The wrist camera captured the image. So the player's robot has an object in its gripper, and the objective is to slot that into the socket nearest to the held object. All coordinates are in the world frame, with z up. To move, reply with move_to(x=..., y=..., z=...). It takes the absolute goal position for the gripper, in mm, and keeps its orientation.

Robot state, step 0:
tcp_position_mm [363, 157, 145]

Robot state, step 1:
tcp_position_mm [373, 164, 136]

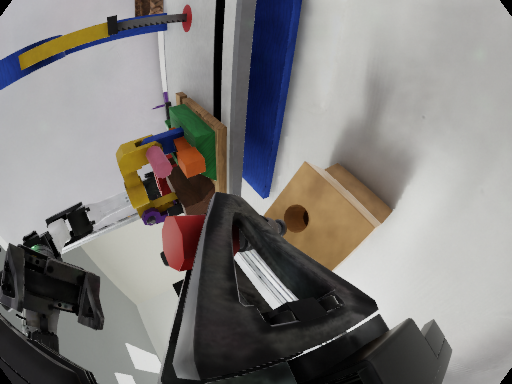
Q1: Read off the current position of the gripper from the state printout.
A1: [373, 164, 136]

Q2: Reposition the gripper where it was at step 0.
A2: move_to(x=363, y=157, z=145)
